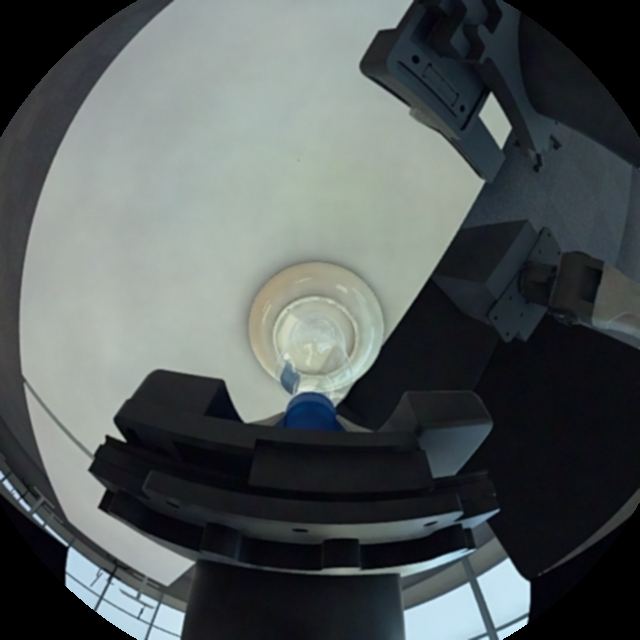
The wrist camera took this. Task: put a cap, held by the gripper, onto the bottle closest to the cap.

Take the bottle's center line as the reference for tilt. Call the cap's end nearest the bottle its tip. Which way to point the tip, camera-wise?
Toward the camera.
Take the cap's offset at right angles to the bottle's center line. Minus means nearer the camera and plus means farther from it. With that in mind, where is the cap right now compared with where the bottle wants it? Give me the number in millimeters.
+2.2 mm
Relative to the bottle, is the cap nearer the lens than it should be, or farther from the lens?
Farther
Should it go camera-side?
Yes.
